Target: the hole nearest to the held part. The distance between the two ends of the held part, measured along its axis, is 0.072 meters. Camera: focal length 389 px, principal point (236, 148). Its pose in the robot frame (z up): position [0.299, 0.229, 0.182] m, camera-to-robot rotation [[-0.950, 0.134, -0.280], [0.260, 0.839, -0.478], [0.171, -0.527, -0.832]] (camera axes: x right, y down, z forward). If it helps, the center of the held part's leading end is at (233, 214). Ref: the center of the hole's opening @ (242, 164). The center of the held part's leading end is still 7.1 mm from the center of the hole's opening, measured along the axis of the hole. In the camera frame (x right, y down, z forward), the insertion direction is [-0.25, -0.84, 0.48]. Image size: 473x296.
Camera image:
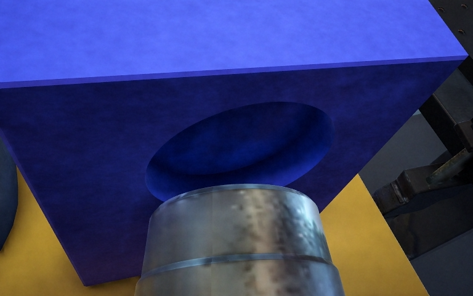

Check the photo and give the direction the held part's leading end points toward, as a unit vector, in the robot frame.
[-0.19, -0.98, 0.07]
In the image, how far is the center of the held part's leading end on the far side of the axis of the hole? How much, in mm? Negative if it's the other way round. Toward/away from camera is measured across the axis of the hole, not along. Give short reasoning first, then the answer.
Leading end at (233, 214), hole at (242, 164)
Gap along the axis ≈ 7.1 mm
Pushed straight in, it lands at (227, 192)
Its miss has a component of 22.6 px to the far side
Scale that way ≈ 1.46 px/mm
Offset = 22.6 / 1.46 = 15.5 mm
Final answer: 15.5
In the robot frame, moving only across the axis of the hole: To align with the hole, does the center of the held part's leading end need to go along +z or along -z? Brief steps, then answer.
Move right ≈ 6.1 mm, along [-0.96, 0.01, 0.29]
Move to the far side ≈ -15.5 mm, along [-0.29, 0.00, -0.96]
z: 6.1 × 0.29 + -15.5 × -0.96 = 16.6 mm
Final answer: +z
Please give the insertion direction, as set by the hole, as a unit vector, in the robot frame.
[-0.01, -1.00, 0.00]
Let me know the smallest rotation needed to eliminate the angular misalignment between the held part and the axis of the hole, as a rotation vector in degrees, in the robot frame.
[4, 0, 10]
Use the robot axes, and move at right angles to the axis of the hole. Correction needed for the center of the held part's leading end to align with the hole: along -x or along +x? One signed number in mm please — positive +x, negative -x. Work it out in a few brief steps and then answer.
Move right ≈ 6.1 mm, along [-0.96, 0.01, 0.29]
Move to the far side ≈ -15.5 mm, along [-0.29, 0.00, -0.96]
x: 6.1 × -0.96 + -15.5 × -0.29 = -1.4 mm
Final answer: -1.4
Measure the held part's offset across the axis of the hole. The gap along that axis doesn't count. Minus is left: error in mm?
-6.1 mm
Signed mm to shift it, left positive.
-6.1 mm
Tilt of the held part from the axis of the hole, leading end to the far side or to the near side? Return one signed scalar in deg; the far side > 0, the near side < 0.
-1
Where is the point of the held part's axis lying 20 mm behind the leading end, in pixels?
(238, 285)
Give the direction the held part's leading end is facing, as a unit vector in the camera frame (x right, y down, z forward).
[-0.06, -0.88, 0.46]
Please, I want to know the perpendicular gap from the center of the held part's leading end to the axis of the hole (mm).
16.6 mm
